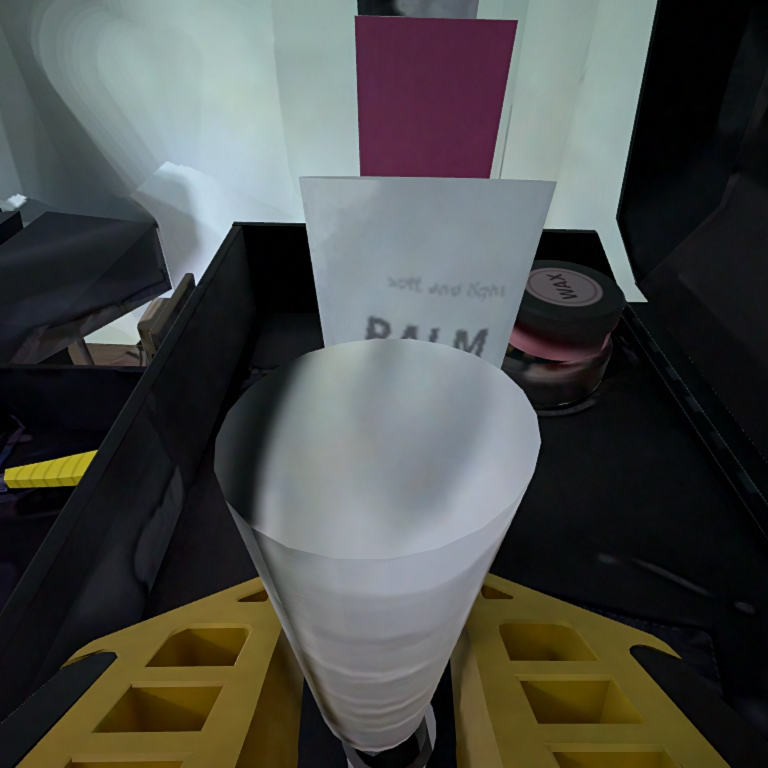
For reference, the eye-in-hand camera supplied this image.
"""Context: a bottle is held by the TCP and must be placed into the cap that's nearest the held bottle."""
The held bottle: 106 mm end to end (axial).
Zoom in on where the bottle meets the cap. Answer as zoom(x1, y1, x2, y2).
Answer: zoom(220, 508, 480, 768)
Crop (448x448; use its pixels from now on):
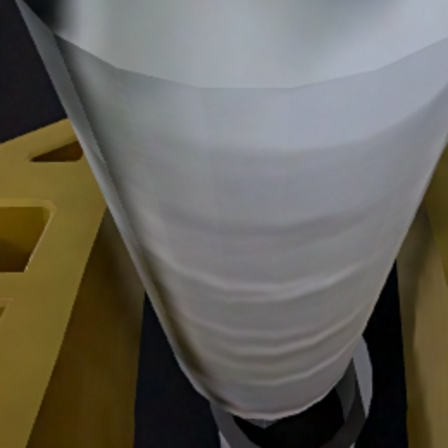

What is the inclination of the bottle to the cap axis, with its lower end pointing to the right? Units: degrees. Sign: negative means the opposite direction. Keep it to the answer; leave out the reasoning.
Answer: 0

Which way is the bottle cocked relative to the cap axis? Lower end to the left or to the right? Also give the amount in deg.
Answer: 0 deg

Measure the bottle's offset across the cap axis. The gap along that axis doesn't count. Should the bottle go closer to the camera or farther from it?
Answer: Closer

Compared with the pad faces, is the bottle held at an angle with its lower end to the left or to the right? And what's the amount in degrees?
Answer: Left, 1 deg

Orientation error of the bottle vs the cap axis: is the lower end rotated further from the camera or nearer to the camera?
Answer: Further
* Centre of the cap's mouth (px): [289, 375]
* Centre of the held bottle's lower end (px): [262, 353]
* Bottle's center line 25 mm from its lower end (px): [264, 298]
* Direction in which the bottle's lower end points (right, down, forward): [-0.02, 0.72, 0.69]
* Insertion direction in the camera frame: [-0.02, 0.77, 0.64]
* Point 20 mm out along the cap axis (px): [293, 324]
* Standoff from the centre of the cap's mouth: 3.0 mm
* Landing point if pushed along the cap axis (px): [262, 360]
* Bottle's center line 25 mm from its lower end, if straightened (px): [263, 284]
